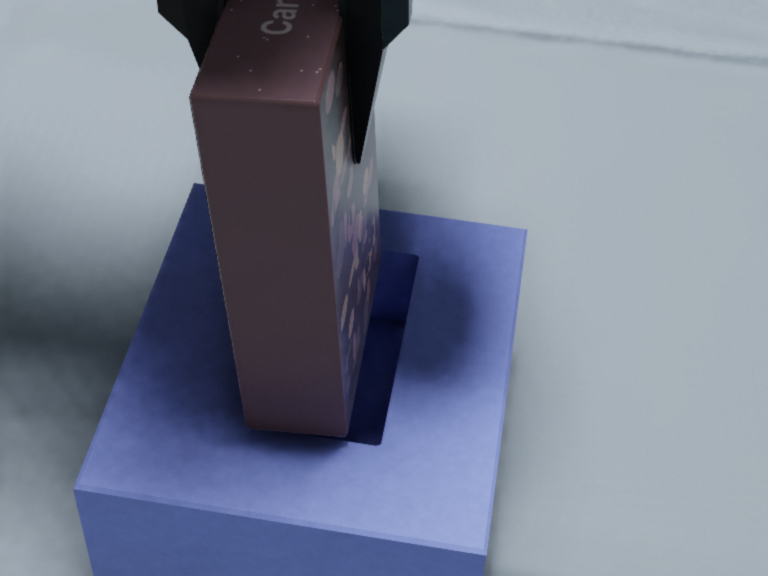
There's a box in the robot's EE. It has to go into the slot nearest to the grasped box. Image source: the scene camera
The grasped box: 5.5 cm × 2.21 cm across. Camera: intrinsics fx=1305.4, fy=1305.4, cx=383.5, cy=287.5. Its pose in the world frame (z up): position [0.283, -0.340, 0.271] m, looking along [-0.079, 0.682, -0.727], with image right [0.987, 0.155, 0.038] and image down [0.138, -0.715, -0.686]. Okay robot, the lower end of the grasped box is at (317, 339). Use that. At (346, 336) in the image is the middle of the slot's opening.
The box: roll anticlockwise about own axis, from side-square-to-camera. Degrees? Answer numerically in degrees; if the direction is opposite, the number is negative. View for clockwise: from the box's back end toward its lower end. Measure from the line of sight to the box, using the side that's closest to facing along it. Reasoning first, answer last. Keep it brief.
Across its lower end, its midline runs from (269, 335) to (365, 342)
Square to the camera, that would run from (269, 344) to (365, 334)
So it's rolled about 14° clockwise
Answer: -14
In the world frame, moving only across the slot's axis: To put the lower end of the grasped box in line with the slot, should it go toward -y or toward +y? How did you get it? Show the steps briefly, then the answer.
Move to the right ≈ 6.5 mm, along [0.99, 0.17, 0.00]
Move away from the viewer ≈ 2.1 mm, along [-0.17, 0.99, 0.00]
y: 6.5 × 0.17 + 2.1 × 0.99 = 3.2 mm
Answer: +y
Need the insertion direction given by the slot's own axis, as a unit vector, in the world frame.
[0.00, 0.00, -1.00]
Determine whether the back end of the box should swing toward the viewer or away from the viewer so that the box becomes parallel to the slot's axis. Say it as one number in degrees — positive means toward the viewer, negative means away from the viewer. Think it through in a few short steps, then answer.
If it were straight, the box would be seen about 41° from end-on
It's seen about 42° from end-on
Its back end leans 42 - 41 = 1° away from the viewer, so its lower end points toward the viewer
Answer: +1
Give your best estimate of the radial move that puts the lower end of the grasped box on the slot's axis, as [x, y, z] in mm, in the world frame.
[6.1, 3.1, 0.0]
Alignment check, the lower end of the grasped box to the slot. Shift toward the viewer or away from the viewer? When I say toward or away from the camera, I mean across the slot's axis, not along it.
Away
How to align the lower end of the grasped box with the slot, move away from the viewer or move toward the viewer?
Away
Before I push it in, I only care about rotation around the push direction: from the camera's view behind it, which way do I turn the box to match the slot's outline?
Clockwise
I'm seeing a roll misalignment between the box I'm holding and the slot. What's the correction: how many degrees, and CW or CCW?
2° CW
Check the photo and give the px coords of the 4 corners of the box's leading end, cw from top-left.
(291, 251), (381, 258), (347, 439), (245, 430)
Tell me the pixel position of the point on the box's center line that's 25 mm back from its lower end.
(309, 260)
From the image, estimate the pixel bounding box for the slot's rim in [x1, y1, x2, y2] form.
[262, 240, 419, 446]
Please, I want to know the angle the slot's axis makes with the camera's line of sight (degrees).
41
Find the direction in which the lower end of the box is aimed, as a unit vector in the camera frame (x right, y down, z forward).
[0.03, 0.70, 0.72]
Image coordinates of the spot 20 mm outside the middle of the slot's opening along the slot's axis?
(347, 275)
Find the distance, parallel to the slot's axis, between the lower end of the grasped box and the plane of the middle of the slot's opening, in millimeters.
1.3 mm
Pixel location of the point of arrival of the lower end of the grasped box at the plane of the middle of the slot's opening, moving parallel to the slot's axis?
(317, 342)
